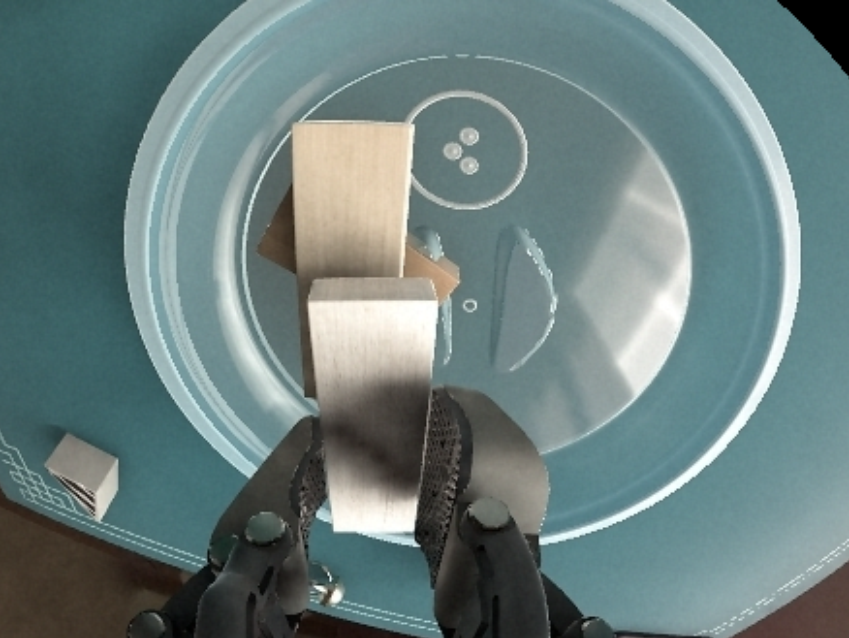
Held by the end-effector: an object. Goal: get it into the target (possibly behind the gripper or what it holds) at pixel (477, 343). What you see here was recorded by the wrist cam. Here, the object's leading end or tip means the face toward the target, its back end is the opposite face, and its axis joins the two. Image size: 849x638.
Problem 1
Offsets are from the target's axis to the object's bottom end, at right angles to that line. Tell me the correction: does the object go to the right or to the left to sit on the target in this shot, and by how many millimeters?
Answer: To the right, 30.5 millimeters
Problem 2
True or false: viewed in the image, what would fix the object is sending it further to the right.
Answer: True
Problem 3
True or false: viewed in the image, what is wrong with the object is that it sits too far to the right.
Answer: False
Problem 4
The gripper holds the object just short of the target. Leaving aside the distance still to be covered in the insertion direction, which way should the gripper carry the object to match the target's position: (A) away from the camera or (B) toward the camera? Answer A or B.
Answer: B
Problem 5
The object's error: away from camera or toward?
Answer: Away from the camera.
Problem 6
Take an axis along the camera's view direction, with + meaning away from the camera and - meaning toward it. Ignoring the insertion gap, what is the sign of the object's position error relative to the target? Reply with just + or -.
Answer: +
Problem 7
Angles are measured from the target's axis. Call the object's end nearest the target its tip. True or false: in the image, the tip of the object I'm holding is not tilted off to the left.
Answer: False
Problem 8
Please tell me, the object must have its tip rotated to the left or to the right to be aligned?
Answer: To the right.
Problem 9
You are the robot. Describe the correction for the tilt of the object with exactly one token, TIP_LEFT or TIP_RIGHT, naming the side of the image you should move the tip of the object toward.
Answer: TIP_RIGHT
